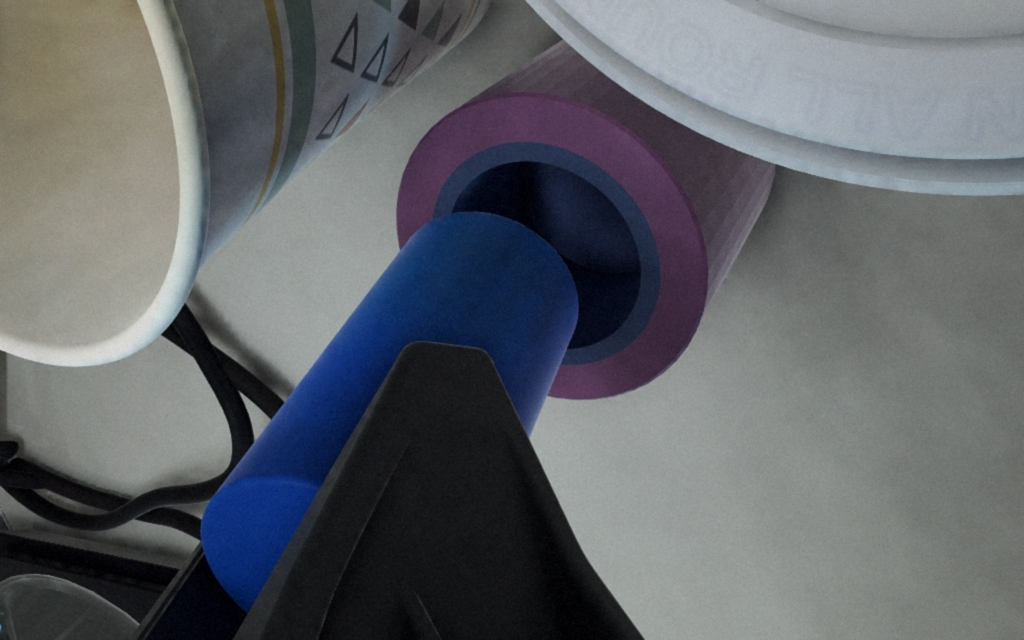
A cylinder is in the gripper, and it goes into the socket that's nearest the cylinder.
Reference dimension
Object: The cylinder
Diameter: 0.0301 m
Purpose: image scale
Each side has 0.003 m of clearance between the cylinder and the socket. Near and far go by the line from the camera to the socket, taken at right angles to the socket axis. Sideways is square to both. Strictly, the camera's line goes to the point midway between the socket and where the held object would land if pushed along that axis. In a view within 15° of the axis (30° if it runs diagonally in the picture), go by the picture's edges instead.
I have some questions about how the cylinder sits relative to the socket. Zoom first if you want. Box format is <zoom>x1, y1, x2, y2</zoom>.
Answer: <zoom>350, 60, 700, 410</zoom>
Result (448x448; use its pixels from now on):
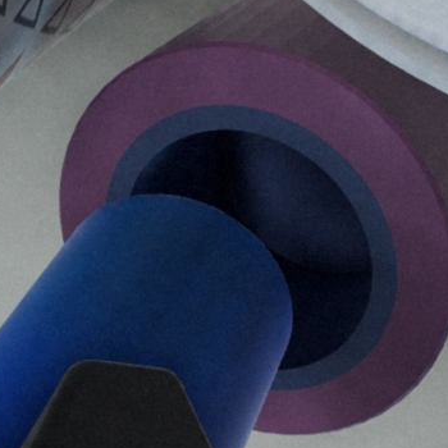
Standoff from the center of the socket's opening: 17.2 mm
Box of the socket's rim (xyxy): [126, 130, 372, 370]
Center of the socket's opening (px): (243, 255)
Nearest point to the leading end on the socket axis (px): (189, 314)
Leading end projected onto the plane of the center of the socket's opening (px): (230, 242)
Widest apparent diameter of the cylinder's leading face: 242 px
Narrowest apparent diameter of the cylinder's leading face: 191 px
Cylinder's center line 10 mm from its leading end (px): (150, 344)
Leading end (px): (175, 299)
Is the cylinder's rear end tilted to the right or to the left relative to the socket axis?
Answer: Right
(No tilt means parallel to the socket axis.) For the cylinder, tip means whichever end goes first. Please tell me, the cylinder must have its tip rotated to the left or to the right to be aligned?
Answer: To the right.
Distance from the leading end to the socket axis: 2.5 mm
